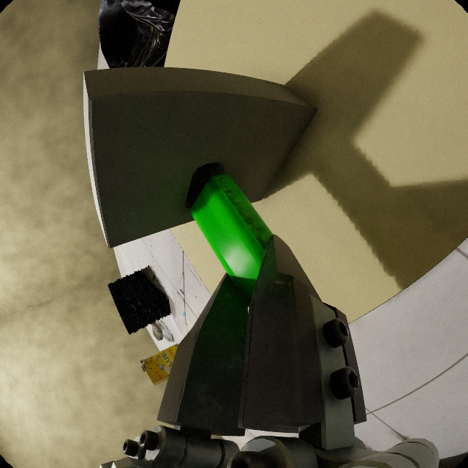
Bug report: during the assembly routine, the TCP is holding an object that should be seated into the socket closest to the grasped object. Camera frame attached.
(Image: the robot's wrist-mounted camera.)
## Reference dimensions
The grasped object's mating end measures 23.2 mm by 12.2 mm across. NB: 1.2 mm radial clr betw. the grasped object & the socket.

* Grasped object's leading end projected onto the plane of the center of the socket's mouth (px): (205, 189)
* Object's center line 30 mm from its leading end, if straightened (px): (251, 254)

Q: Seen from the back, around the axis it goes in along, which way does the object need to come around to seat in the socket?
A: Counterclockwise

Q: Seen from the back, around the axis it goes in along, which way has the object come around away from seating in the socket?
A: Clockwise

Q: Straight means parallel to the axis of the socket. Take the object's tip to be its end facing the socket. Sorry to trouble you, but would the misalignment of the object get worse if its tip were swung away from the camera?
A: No

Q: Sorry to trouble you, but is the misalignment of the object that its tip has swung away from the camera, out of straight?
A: No
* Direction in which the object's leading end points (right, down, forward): [-0.54, -0.80, 0.28]
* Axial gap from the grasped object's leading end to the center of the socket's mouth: 3 mm

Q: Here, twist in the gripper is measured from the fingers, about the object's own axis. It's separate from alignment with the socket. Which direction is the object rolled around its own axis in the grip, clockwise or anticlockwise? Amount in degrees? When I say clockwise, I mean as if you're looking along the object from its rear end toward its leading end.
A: Anticlockwise, 11 degrees

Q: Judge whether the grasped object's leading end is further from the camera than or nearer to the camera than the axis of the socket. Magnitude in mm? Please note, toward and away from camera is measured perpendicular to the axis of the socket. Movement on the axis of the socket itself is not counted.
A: Further, 2 mm

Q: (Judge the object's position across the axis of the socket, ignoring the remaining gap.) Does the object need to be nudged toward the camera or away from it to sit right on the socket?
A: Toward it
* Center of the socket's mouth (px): (204, 187)
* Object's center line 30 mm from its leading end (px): (250, 255)
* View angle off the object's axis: 62 degrees
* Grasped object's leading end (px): (209, 195)
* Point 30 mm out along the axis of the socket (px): (245, 245)
